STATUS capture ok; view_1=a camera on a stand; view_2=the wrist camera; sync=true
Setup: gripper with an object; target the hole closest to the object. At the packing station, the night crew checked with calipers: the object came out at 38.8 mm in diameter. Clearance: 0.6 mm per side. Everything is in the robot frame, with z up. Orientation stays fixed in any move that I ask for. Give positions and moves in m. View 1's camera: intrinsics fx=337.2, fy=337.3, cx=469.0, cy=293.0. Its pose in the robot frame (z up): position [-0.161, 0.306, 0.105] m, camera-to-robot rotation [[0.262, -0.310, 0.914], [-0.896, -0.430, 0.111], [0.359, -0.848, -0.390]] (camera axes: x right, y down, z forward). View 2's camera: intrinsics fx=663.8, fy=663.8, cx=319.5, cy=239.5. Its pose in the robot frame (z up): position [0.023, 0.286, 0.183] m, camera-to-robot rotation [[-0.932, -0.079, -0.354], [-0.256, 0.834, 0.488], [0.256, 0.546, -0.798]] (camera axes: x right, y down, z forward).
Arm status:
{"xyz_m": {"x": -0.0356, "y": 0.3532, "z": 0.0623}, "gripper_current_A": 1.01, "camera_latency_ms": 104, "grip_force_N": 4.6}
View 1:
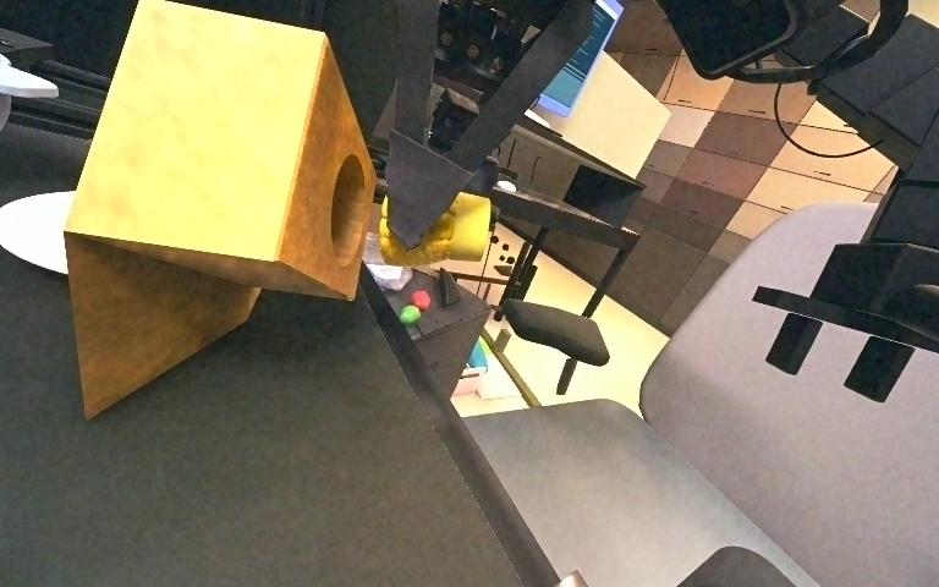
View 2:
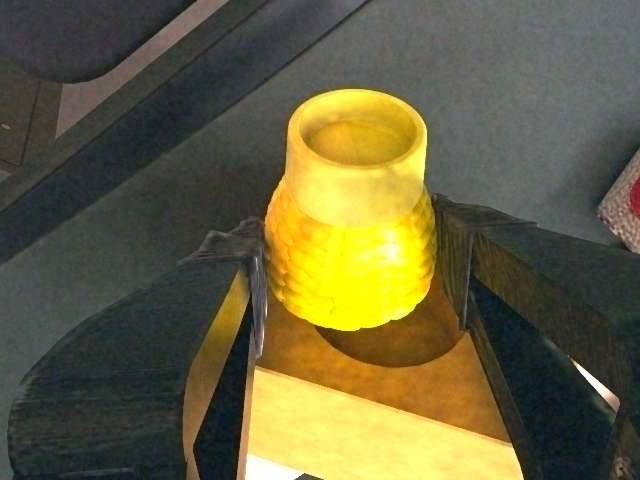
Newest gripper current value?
1.01 A
